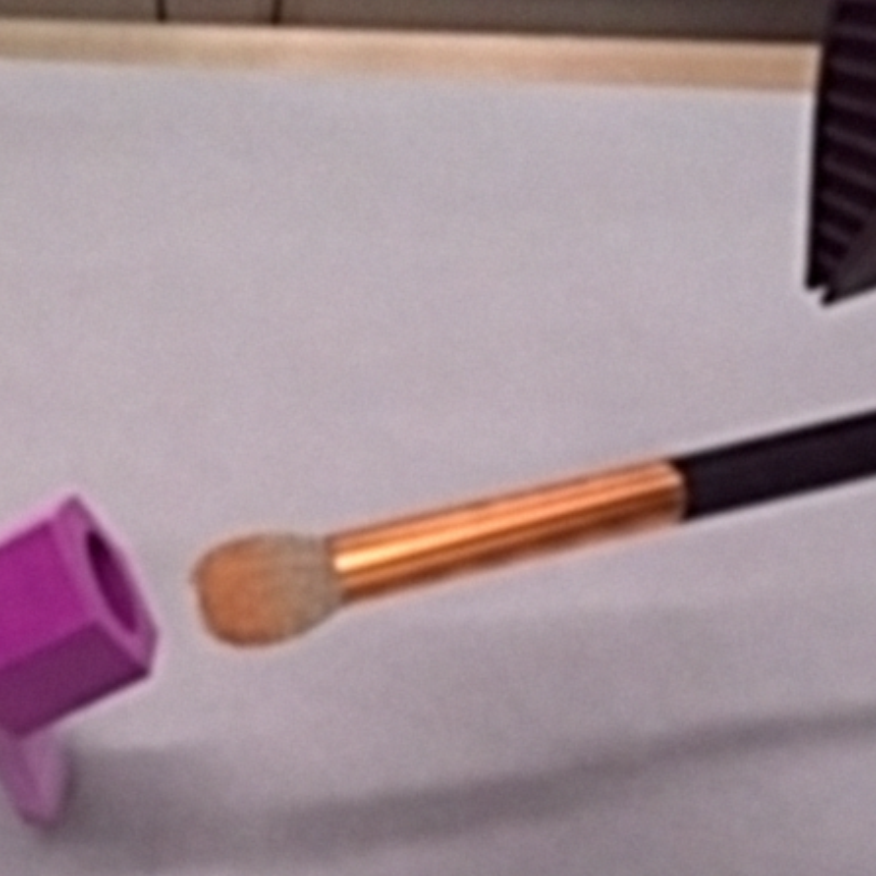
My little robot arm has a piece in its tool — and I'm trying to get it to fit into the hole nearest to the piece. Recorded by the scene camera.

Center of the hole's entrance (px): (112, 581)
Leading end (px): (189, 604)
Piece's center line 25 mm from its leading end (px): (417, 550)
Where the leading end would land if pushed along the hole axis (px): (125, 636)

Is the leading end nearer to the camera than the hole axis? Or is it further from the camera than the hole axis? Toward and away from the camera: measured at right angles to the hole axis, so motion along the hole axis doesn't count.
Nearer

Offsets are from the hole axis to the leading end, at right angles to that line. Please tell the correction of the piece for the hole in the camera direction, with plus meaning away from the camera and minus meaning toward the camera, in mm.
+5 mm

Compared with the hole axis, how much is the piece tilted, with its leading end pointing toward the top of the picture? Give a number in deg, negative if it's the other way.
14

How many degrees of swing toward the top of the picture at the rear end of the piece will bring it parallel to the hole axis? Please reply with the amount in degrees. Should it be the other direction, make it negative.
14

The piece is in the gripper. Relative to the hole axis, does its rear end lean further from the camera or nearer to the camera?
Further

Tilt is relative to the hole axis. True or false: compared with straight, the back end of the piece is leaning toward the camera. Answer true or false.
false

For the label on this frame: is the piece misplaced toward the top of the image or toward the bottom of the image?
Bottom

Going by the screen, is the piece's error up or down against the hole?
The error is down on the screen.
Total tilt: 19°
